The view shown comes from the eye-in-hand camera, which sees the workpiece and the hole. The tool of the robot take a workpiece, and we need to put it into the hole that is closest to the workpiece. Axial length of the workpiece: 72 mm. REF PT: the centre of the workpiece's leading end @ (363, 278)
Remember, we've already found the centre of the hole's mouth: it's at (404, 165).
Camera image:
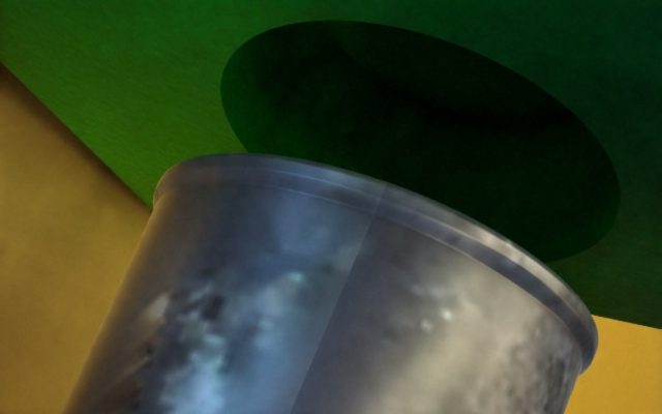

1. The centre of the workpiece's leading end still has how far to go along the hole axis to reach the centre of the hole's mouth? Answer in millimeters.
23.8 mm

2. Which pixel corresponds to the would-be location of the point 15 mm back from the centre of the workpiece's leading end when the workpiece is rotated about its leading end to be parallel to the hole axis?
(325, 371)

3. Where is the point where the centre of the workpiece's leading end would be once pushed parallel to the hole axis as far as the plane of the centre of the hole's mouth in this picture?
(416, 151)

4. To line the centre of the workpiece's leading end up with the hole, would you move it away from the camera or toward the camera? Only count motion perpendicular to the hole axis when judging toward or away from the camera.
Away

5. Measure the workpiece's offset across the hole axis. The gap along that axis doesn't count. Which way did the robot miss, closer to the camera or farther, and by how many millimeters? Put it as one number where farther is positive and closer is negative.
-5.8 mm

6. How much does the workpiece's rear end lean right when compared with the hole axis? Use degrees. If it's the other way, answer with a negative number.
1

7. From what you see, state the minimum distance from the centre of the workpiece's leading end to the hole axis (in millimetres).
5.9
